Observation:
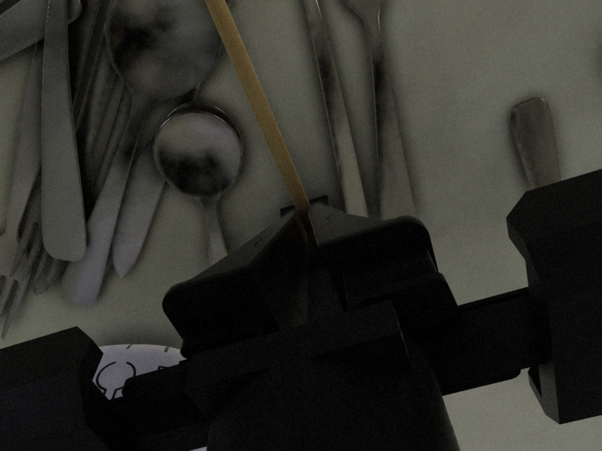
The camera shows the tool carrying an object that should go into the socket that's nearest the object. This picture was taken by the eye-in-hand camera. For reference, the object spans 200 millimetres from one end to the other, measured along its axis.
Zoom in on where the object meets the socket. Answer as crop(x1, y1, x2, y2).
crop(250, 180, 350, 280)
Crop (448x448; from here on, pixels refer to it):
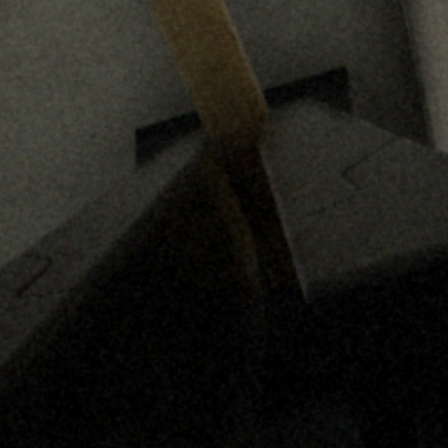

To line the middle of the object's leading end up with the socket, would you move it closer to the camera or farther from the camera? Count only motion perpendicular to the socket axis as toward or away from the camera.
farther

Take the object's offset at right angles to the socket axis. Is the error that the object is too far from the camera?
No

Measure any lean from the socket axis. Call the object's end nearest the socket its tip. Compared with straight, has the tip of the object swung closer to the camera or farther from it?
farther

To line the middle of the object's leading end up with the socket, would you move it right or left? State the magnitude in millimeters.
0.0 mm

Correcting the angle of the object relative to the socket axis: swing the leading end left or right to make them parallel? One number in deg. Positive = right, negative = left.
-1.8

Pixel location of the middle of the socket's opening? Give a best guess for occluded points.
(298, 262)

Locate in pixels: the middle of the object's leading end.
(300, 267)

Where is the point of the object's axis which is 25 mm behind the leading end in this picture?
(215, 69)

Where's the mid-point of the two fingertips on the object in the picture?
(263, 146)

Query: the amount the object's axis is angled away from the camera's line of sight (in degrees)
50.9°

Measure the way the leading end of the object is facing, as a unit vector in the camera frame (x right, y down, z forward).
[0.32, 0.73, 0.60]

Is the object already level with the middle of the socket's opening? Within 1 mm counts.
yes

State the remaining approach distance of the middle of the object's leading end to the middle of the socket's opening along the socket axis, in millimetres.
0.6 mm

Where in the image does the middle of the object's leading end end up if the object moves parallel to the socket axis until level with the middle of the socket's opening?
(302, 271)

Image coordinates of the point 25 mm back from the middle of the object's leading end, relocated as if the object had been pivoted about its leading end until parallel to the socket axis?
(218, 52)

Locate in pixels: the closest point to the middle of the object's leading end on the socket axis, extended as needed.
(297, 258)

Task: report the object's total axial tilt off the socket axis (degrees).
6.3°
